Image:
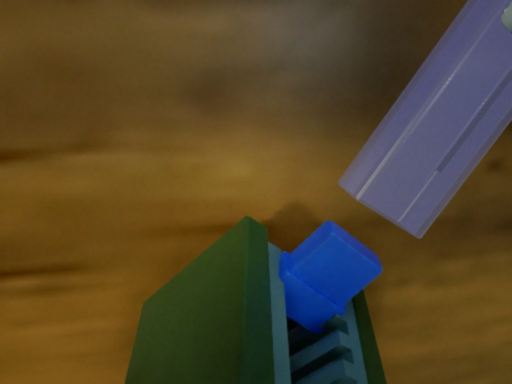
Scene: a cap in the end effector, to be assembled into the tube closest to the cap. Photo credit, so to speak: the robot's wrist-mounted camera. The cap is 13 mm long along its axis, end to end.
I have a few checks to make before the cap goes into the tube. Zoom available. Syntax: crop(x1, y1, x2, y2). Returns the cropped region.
crop(250, 140, 480, 370)
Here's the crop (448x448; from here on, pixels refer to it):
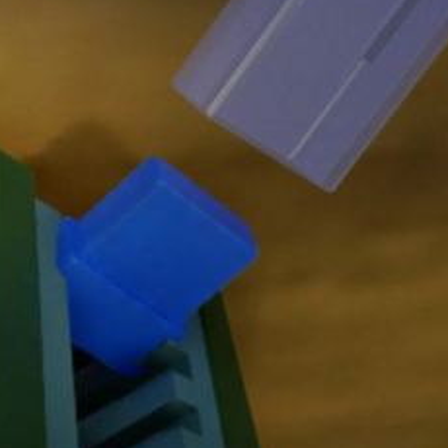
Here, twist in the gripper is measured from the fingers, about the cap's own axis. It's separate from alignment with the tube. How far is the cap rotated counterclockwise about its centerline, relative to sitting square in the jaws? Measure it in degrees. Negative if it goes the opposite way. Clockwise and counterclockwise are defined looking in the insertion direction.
6.6
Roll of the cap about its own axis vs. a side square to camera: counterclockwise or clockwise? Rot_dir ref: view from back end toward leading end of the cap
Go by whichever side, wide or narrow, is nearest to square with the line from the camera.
clockwise
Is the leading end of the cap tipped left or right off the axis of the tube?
right
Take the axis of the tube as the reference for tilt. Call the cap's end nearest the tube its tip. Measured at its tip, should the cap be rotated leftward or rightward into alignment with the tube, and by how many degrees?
Leftward, 11.1°
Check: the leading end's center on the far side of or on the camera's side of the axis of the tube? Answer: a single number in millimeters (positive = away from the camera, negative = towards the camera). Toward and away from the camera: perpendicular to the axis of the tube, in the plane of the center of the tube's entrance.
6.3
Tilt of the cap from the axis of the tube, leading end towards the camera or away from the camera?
towards
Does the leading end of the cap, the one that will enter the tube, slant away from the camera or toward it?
toward
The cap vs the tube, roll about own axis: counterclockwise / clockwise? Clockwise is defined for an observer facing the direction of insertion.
counterclockwise
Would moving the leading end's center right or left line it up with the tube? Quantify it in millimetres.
left, 0.2 mm
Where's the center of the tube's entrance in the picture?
(250, 139)
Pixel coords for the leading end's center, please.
(207, 203)
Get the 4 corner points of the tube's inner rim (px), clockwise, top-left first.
(176, 89), (289, 159), (323, 188), (207, 115)
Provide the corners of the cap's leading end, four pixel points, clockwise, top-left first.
(150, 149), (250, 224), (264, 258), (160, 180)
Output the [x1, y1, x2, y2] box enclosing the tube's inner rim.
[176, 89, 323, 188]
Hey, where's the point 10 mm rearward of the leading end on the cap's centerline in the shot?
(99, 299)
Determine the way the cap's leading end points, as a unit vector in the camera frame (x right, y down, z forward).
[0.65, -0.67, -0.35]
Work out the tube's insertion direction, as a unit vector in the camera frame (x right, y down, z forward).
[0.56, -0.81, -0.18]
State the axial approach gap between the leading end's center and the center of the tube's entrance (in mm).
5.4 mm
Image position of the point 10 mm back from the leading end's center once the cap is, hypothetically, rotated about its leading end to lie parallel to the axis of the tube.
(116, 326)
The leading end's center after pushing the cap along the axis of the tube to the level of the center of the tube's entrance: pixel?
(258, 135)
